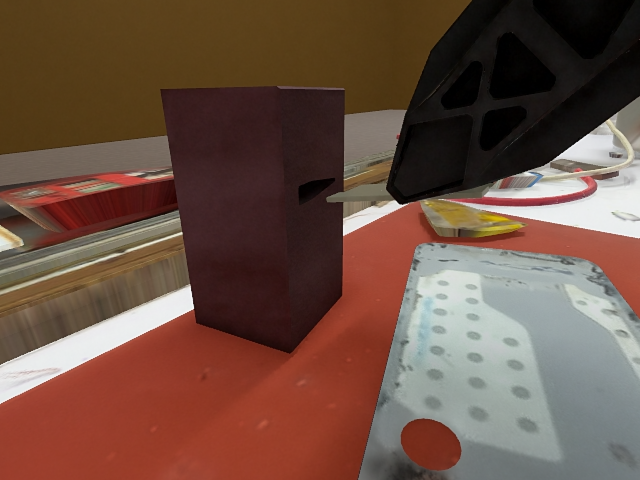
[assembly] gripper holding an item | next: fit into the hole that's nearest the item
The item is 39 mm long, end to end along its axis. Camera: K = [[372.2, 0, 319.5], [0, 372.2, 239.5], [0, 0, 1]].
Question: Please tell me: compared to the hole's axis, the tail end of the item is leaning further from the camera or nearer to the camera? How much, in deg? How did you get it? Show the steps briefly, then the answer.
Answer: If it were straight, the item would be seen about 68° from end-on
It's seen about 58° from end-on
Its tail end leans 68 - 58 = 10° nearer to the camera, so its leading end points further from the camera
=> nearer, 10°

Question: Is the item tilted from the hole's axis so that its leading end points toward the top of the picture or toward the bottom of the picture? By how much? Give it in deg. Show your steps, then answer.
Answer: Leading end at (345, 192)
30 mm back along its center line: (451, 187)
If it were straight, that would be at (454, 203)
The difference has a component of 15.7 px toward the top of the picture
At about 4.13 px/mm, that's 15.7 / 4.13 = 3.8 mm
Its tail end leans asin(3.8 / 30) = 7° that way, so its leading end points toward the bottom of the picture
=> down, 7°

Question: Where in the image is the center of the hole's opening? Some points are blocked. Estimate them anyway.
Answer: (318, 187)

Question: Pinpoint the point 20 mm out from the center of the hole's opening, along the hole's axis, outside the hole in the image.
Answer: (385, 193)

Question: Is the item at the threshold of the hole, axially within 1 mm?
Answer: no

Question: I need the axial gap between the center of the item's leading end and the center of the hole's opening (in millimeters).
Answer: 7.8 mm
